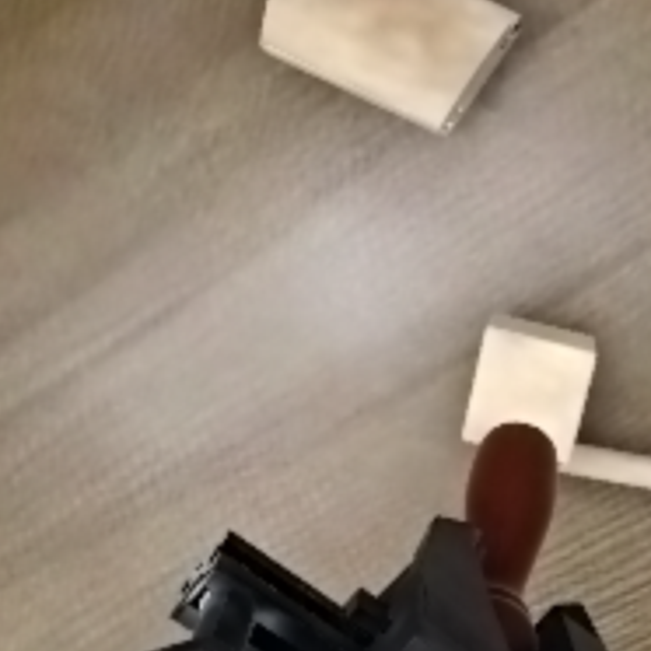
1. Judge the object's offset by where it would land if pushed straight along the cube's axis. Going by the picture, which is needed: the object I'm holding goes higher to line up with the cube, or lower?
higher

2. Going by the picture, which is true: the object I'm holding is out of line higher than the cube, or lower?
lower

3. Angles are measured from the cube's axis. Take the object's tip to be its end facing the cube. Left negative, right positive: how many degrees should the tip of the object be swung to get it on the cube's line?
-2°

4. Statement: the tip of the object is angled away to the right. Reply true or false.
true

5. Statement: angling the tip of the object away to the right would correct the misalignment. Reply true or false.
false

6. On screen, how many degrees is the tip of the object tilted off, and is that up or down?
15°, up
